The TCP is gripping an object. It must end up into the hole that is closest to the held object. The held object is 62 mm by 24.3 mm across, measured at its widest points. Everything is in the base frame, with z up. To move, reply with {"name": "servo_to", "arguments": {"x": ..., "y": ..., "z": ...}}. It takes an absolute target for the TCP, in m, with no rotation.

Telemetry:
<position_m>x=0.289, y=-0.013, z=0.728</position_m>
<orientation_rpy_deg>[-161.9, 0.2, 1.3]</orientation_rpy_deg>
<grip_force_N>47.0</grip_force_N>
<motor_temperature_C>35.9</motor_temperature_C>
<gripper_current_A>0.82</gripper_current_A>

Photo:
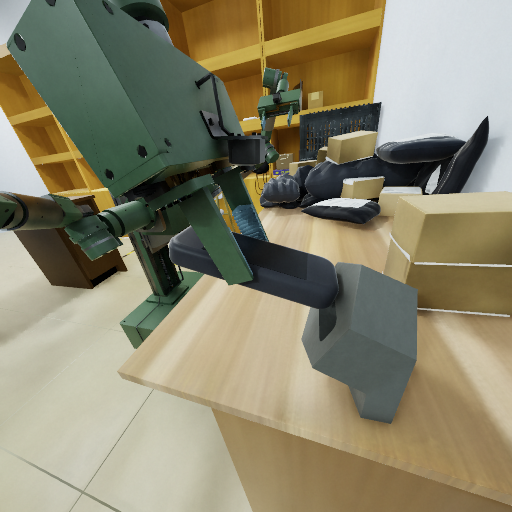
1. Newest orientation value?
[-161.9, 0.2, 1.3]
